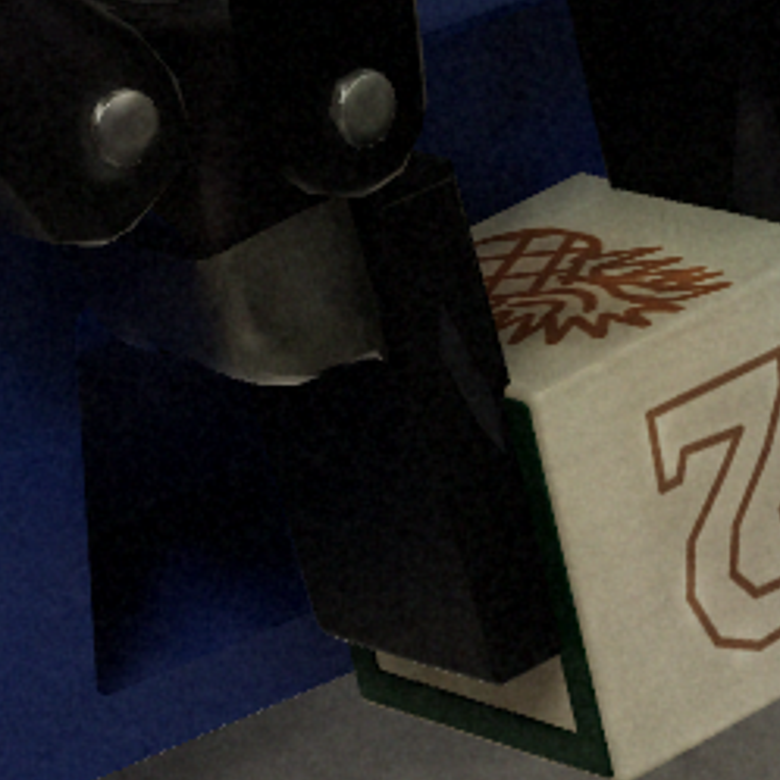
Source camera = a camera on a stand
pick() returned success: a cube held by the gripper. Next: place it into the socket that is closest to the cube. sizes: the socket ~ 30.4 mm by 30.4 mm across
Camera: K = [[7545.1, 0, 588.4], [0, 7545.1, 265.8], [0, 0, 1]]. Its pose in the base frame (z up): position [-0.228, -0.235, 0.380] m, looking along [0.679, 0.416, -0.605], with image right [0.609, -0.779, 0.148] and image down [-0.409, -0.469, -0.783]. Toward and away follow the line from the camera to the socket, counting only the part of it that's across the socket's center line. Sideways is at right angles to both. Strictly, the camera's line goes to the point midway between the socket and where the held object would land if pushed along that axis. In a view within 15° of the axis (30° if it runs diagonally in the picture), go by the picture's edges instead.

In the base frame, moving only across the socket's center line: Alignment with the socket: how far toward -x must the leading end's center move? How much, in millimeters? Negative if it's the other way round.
12.2
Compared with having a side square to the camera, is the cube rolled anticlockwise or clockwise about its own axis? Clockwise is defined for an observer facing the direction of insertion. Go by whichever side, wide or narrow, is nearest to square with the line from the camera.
anticlockwise
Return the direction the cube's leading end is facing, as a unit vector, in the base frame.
[0.20, 0.88, -0.43]
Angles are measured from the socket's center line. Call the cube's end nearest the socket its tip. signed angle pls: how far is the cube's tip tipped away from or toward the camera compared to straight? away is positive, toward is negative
+7°
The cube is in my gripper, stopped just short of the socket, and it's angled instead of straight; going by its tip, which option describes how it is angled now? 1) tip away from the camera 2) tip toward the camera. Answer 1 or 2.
1
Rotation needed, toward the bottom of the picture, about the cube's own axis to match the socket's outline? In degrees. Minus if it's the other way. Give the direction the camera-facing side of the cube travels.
-5
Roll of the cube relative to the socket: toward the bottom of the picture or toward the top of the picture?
down
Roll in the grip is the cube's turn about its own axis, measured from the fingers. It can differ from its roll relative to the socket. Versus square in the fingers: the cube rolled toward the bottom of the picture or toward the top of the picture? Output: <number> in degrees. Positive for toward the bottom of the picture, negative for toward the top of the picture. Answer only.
-1
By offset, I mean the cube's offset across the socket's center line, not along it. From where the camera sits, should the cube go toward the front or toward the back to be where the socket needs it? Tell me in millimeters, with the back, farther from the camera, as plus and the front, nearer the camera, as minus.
-10.0 mm
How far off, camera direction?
10.0 mm too far from the camera.
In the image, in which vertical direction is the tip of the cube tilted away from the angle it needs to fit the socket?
Down
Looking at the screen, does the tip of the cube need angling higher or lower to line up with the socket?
Higher
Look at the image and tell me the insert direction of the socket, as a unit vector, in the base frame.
[0.21, 0.94, -0.27]
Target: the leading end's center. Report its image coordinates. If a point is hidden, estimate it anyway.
(470, 435)
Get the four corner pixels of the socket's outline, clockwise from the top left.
(73, 313), (417, 184), (431, 562), (97, 699)
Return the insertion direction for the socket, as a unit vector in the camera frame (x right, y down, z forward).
[-0.64, -0.32, 0.70]
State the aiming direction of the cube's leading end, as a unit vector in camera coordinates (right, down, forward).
[-0.63, -0.15, 0.76]
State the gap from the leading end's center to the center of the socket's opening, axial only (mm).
8.5 mm
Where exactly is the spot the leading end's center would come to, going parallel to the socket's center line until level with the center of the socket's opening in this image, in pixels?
(396, 395)
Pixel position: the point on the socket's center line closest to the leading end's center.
(332, 481)
